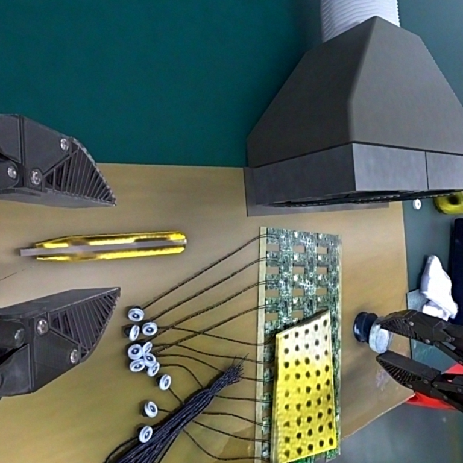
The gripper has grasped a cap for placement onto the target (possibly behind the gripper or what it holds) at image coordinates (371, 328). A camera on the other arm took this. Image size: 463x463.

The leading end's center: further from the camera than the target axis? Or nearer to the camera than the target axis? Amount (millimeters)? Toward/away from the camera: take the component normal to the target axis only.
Hard to tell from this view: probably between 1 mm nearer and 9 mm further. A closer look or another angle would help.
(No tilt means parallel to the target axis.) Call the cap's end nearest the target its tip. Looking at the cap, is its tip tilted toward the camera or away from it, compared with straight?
toward
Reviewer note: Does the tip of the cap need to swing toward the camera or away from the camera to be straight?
The tip needs to swing 4° away from the camera.
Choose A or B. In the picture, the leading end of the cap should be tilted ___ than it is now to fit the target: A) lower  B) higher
A
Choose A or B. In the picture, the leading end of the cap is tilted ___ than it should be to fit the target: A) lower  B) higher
B
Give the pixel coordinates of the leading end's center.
[378, 333]
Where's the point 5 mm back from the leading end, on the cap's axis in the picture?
[382, 334]
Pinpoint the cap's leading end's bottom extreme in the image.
[374, 351]
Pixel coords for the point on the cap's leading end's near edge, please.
[369, 332]
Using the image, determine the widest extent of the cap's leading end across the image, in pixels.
36 px
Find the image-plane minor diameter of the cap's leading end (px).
17 px
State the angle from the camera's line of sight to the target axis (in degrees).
58°
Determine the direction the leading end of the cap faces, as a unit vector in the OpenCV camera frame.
[-0.63, -0.12, 0.76]
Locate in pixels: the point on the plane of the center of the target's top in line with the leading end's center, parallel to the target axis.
[372, 332]
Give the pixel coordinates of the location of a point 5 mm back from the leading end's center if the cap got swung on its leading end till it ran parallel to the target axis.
[382, 334]
